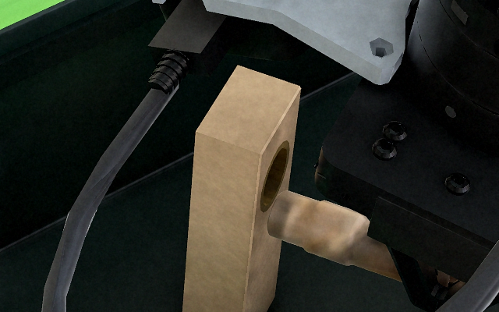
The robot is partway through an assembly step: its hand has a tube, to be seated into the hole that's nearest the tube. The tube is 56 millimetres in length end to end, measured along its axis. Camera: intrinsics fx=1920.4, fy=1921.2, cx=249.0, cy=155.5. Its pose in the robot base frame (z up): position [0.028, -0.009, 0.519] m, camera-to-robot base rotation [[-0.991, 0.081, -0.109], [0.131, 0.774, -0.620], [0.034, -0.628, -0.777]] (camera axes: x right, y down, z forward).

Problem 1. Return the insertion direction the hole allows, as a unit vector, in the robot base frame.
[0.86, -0.51, 0.00]

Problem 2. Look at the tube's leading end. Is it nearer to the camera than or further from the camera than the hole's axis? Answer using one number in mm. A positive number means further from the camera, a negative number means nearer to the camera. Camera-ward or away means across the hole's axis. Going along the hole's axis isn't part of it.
-9

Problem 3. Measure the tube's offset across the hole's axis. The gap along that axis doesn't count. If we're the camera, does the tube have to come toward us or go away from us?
away from us

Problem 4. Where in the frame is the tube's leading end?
(275, 212)

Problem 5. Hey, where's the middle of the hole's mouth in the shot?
(275, 176)

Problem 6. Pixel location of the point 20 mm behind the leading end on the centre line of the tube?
(339, 234)

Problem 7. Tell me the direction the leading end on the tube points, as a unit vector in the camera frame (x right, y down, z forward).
[-0.92, -0.32, 0.24]

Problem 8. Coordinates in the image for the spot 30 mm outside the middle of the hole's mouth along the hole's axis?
(369, 209)

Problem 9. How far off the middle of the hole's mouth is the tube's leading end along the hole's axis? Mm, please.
5 mm

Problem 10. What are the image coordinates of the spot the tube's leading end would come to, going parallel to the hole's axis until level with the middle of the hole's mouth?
(258, 206)
